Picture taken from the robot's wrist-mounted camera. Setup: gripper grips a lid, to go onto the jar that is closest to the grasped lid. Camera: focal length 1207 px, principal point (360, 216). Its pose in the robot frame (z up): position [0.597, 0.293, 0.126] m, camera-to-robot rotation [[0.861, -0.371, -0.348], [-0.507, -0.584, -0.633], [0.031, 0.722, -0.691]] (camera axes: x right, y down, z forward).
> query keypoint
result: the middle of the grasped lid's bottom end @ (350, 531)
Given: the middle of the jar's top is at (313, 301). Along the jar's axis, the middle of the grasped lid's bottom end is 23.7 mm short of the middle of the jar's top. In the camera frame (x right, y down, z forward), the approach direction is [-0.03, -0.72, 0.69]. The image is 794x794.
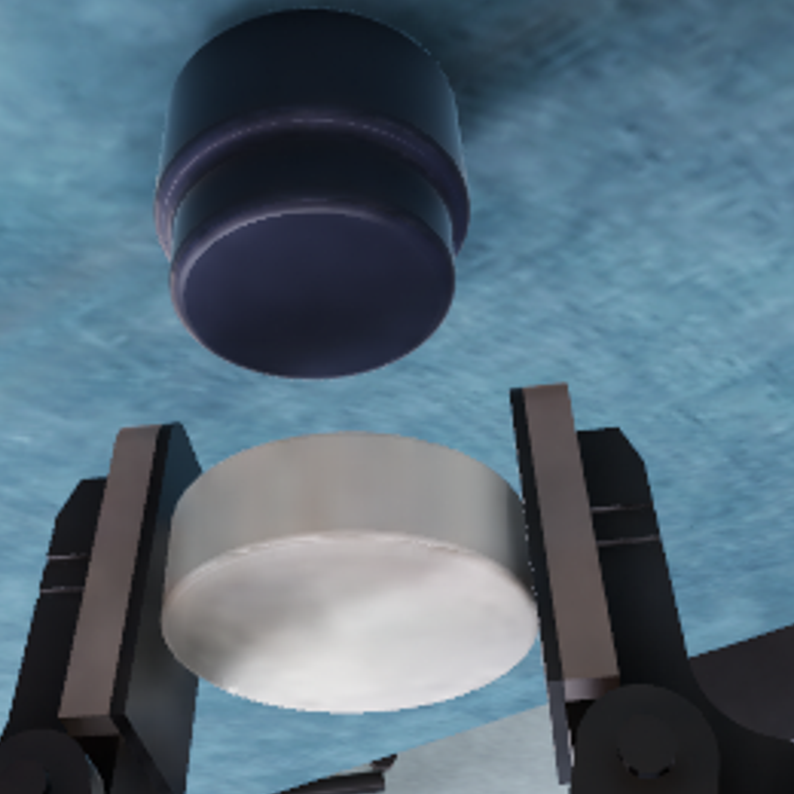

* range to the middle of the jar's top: 14.4 cm
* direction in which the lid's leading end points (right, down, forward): [-0.01, -0.71, 0.71]
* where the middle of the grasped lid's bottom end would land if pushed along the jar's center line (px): (345, 362)
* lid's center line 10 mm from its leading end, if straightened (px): (352, 615)
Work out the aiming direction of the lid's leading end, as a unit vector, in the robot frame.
[0.01, -0.03, -1.00]
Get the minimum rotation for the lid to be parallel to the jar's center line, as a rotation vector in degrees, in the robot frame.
[2, 1, 0]
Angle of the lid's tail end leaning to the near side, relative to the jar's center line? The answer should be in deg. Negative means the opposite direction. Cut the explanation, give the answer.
1
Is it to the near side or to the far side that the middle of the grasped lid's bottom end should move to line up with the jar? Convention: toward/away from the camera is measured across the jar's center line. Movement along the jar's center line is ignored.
near side
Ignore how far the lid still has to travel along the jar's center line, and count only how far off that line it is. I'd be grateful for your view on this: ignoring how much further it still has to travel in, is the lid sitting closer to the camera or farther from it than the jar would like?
farther
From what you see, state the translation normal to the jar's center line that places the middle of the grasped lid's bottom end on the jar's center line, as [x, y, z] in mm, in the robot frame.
[3.0, 12.5, 0.0]
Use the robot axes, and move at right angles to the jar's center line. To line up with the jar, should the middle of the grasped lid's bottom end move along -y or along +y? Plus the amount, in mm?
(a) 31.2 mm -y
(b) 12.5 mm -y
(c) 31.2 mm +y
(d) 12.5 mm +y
d
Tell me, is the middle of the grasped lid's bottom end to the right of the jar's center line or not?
yes
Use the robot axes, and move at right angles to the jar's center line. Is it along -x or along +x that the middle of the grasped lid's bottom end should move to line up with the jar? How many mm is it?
3.0 mm +x
